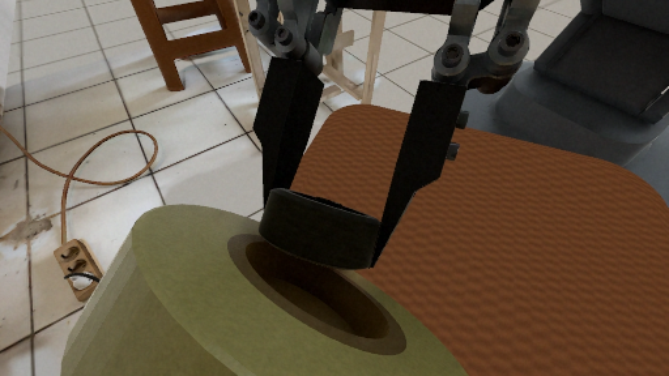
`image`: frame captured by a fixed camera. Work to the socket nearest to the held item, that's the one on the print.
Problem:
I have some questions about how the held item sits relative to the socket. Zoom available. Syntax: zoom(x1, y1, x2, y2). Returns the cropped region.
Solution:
zoom(180, 76, 480, 376)
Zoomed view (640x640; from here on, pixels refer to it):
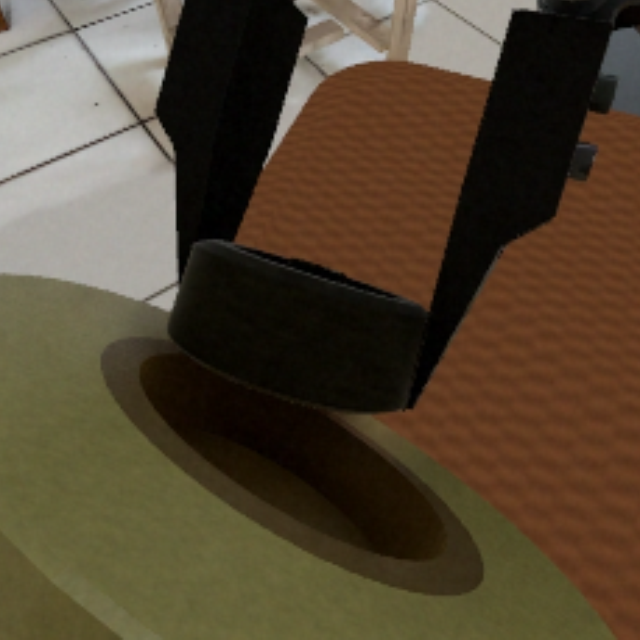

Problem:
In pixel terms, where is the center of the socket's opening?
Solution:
(295, 440)

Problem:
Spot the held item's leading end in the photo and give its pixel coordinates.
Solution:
(284, 374)

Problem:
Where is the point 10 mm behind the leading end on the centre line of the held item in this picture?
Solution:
(302, 317)

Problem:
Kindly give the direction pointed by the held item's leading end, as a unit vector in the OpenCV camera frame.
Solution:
[-0.30, 0.95, -0.02]

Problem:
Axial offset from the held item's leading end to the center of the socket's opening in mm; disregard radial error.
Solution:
3.5 mm

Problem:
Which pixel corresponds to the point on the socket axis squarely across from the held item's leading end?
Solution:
(308, 417)

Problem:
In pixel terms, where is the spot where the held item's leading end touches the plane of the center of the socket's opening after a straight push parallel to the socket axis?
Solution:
(273, 393)

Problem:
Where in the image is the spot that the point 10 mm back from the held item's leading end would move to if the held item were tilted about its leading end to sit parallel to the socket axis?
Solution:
(313, 322)

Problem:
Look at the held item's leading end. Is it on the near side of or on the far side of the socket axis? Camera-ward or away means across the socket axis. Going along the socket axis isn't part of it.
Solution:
far side

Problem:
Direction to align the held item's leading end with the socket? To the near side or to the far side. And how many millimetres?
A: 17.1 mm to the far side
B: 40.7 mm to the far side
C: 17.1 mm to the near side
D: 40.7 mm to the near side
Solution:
C

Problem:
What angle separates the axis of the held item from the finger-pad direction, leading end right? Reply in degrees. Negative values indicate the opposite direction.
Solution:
0

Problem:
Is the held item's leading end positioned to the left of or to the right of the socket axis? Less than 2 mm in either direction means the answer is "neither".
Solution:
left

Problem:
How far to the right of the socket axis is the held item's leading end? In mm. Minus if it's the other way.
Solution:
-6.2

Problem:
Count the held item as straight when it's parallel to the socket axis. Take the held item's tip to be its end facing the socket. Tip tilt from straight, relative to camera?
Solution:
3° away from the camera.

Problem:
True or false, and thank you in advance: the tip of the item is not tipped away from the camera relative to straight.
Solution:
False

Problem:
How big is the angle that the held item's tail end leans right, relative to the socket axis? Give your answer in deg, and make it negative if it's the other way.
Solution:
-11

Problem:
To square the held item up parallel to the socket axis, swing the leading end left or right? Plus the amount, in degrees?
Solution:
left, 11°
